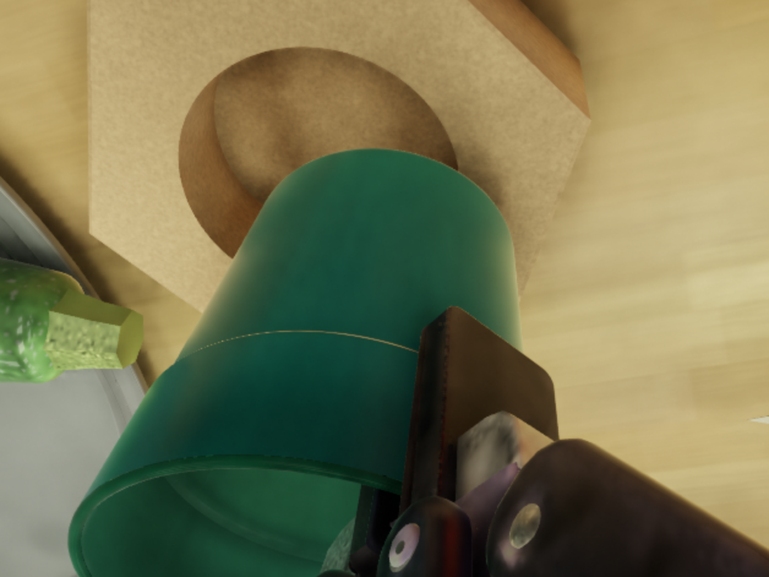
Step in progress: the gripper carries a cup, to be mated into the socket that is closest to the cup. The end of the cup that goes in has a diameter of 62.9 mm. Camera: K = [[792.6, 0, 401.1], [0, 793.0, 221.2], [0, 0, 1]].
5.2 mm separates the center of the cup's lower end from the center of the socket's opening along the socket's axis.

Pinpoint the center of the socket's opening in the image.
(317, 183)
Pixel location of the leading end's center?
(385, 246)
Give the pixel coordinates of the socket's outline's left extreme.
(178, 139)
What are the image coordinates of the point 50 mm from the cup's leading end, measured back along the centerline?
(349, 428)
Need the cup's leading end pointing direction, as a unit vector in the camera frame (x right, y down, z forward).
[0.12, -0.64, 0.76]
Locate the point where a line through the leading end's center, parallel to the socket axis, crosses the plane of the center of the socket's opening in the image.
(388, 233)
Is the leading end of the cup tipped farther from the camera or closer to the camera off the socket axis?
closer
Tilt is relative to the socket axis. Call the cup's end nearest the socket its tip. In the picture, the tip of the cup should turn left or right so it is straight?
right
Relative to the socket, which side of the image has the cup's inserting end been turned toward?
Left
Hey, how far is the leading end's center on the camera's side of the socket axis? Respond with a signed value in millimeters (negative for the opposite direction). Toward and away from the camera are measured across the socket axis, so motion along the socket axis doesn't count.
-7.5
